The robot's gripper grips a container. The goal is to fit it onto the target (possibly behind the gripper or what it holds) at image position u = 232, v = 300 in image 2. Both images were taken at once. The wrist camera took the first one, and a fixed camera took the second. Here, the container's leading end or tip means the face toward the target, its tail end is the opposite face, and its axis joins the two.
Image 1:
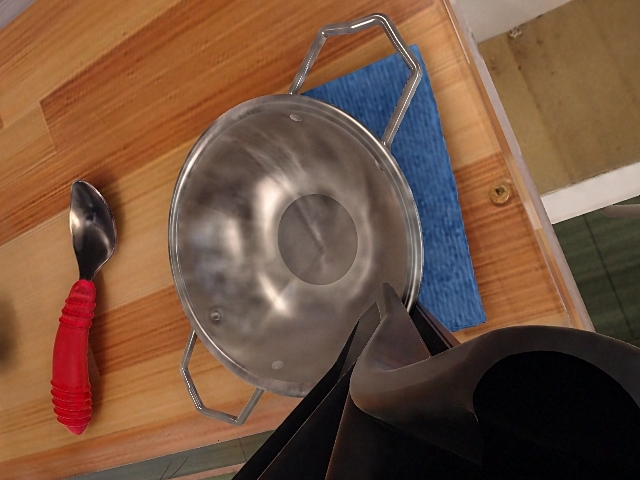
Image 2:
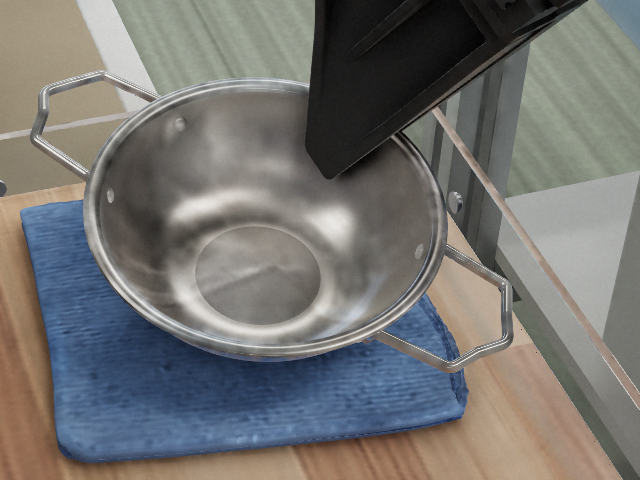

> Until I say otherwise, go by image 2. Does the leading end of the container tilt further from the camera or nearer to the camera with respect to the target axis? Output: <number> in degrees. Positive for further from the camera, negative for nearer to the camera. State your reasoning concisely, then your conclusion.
If it were straight, the container would be seen about 48° from end-on
It's seen about 39° from end-on
Its tail end leans 48 - 39 = 9° nearer to the camera, so its leading end points further from the camera
Answer: 9
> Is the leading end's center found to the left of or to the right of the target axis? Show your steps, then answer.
Leading end at (257, 275), target at (232, 300)
Gap along the axis ≈ 10.3 mm
Pushed straight on, it lands at (256, 302)
Its miss has a component of 24.0 px to the right
Scale that way ≈ 3.54 px/mm
Offset = 24.0 / 3.54 = 6.8 mm
Answer: Right
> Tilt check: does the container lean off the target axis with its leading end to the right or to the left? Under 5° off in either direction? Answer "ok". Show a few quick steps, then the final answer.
Leading end at (257, 275)
30 mm back along its center line: (265, 205)
If it were straight, that would be at (261, 192)
The difference has a component of 4.6 px to the right
At about 3.76 px/mm, that's 4.6 / 3.76 = 1.2 mm
Its tail end leans asin(1.2 / 30) = 2° that way, so its leading end points to the left
Answer: ok
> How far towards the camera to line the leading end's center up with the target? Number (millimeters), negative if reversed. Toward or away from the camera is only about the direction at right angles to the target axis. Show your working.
Image 2: leading end at (257, 275), target at (232, 300)
Image 1: leading end at (316, 239), target at (325, 221)
Let g be the gap along the axis, d the offset away from image 2's camera, and s the offset to the right in image 2
s ≈ 6.8 mm
In image 2 it looks 7.2 mm out along the axis: 0.73 g + 0.69 d - 0.01 s = 7.2
In image 1 it looks 4.0 mm out along the axis: 0.32 g - 0.95 d + 0.05 s = 4.0
Solving: g = 10.3 mm, d = -0.4 mm
Answer: -0.4
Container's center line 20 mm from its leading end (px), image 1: (287, 246)
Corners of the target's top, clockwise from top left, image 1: (189, 133), (420, 40), (495, 331), (247, 368)
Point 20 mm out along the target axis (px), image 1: (307, 222)
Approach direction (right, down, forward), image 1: [0.33, -0.07, 0.94]
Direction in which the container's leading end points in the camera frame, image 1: [0.48, -0.11, 0.87]
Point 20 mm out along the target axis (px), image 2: (234, 247)
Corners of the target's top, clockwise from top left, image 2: (19, 203), (371, 166), (470, 409), (62, 465)
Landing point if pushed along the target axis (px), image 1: (324, 238)
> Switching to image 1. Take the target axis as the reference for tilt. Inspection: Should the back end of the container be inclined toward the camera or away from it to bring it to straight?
The back end should be inclined 9° toward the camera.
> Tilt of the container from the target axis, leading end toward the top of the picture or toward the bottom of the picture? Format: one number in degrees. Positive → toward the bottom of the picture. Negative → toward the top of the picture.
-1
